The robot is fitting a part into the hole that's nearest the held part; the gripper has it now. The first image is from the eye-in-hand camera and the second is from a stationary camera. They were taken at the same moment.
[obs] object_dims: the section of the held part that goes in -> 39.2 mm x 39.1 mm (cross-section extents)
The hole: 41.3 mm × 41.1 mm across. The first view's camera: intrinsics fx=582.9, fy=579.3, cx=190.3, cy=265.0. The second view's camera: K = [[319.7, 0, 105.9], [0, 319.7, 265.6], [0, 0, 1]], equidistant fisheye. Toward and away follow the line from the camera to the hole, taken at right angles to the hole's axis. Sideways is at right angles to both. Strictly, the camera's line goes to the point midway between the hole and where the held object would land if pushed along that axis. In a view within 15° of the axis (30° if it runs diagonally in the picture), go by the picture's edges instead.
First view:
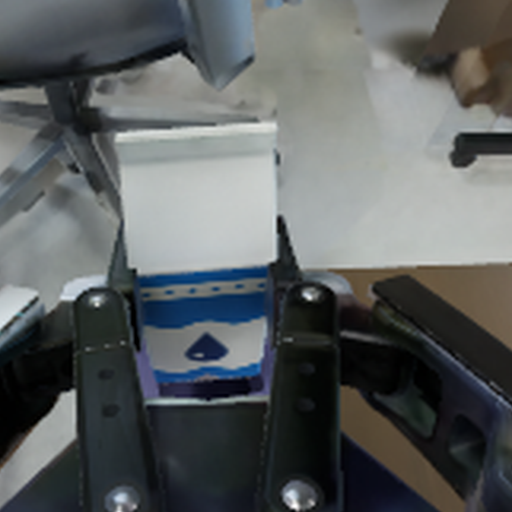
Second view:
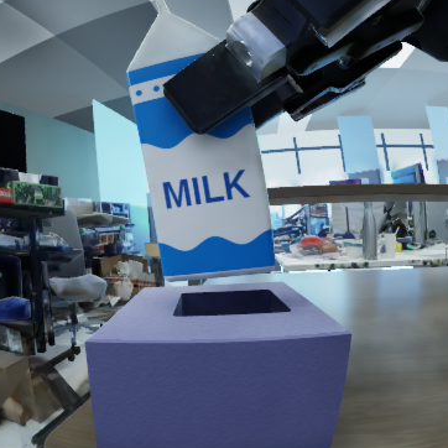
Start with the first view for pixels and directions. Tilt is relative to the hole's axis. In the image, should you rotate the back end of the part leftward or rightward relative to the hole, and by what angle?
Rightward, 4°

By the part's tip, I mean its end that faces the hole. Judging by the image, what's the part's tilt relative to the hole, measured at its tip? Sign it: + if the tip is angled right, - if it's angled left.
4°

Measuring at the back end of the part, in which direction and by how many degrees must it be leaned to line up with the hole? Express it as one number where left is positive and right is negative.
-4°

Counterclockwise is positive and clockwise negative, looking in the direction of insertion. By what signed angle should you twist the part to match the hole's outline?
+8°

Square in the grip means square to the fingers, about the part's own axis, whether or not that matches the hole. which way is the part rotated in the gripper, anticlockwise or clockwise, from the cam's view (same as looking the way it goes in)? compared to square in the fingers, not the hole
anticlockwise

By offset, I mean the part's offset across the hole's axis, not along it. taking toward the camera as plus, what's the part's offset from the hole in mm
-2 mm

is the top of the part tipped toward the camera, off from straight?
no

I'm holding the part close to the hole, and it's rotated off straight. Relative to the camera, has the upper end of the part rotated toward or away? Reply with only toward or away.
away
